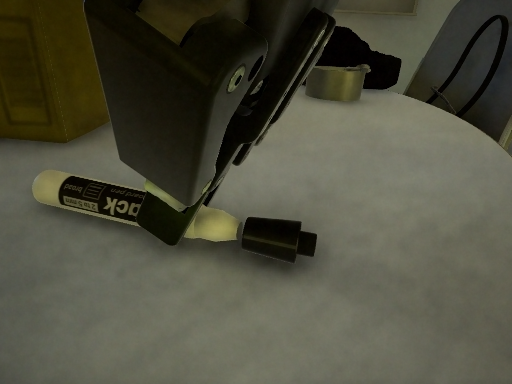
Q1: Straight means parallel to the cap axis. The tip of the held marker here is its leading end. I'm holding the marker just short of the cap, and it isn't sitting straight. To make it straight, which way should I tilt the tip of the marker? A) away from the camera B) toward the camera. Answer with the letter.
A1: A
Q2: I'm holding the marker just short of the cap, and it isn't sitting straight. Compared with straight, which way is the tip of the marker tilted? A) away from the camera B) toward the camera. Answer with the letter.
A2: B
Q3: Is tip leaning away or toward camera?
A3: toward
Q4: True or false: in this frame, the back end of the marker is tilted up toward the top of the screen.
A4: True
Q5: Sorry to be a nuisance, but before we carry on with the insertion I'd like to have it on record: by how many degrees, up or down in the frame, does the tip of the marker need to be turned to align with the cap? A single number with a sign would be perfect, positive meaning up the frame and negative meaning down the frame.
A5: +3°
